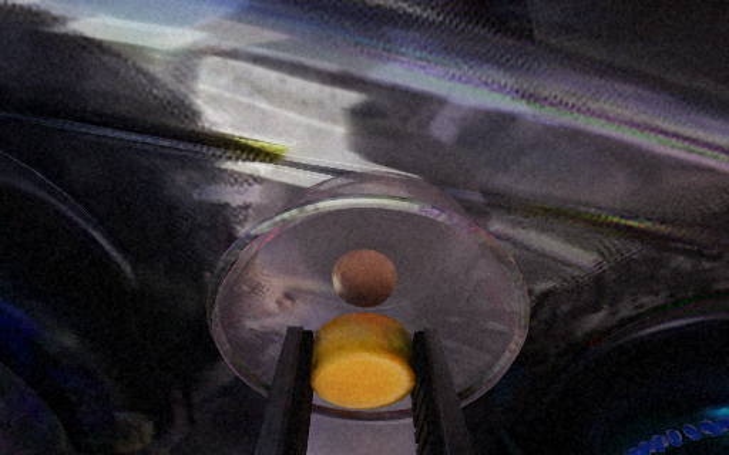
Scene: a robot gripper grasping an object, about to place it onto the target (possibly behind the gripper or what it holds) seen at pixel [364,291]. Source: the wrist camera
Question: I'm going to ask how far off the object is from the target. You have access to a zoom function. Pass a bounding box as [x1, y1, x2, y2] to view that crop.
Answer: [270, 240, 430, 400]
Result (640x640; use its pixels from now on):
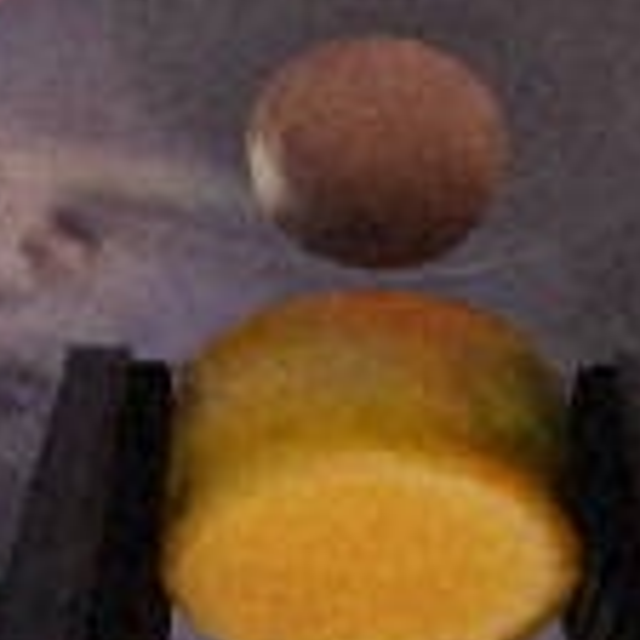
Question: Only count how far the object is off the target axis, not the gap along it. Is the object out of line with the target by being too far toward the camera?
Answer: No
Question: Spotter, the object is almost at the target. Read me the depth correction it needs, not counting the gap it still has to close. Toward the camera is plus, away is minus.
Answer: +7 mm
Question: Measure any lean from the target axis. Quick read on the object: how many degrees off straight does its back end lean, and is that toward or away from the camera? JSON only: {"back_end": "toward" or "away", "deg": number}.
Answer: {"back_end": "away", "deg": 3}
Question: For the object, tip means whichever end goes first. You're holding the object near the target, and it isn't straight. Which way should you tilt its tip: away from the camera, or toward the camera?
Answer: away
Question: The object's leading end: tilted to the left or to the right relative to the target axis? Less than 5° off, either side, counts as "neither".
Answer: neither
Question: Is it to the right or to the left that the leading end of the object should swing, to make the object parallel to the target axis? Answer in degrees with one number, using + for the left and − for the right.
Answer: 0
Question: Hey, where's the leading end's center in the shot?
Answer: (371, 412)
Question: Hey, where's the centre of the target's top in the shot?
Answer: (378, 204)
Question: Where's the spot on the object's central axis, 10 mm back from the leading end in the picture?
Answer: (368, 524)
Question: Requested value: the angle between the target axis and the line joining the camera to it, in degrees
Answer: 43
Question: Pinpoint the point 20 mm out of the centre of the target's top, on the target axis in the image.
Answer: (373, 385)
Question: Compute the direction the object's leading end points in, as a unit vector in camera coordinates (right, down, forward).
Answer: [0.02, -0.58, 0.82]
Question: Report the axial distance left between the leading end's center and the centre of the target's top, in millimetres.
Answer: 17
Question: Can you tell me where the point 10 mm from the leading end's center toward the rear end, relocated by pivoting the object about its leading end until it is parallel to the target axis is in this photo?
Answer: (368, 521)
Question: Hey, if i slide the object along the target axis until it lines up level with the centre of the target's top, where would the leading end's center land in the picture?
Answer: (376, 259)
